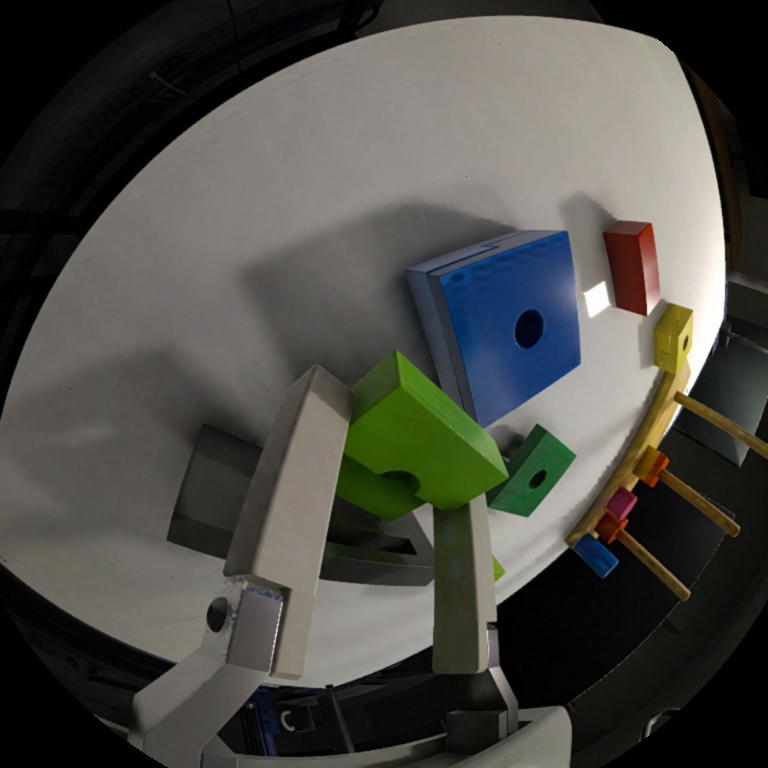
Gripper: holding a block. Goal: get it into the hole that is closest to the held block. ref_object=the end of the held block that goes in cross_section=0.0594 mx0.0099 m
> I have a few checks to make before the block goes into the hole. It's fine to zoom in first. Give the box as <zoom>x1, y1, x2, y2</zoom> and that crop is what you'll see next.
<zoom>130, 270, 490, 630</zoom>
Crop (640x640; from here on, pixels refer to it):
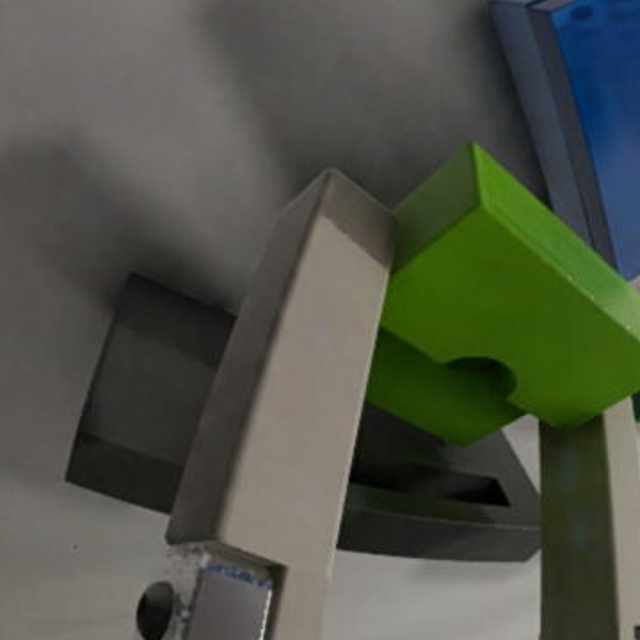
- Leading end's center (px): [377, 389]
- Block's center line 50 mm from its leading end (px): [539, 277]
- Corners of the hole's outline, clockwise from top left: [285, 431], [496, 478], [511, 507], [289, 469]
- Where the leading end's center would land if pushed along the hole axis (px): [360, 412]
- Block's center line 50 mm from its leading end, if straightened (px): [494, 219]

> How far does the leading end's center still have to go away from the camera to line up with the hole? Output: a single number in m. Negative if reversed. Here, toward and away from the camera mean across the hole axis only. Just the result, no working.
-0.010

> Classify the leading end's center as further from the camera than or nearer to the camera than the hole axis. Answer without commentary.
Further

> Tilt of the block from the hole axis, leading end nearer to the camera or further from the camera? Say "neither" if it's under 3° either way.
Further

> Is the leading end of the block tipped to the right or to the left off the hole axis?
Left

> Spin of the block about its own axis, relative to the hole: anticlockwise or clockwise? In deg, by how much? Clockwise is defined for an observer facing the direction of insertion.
Clockwise, 6°

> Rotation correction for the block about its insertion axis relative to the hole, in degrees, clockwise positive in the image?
-6
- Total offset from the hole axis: 0.021 m
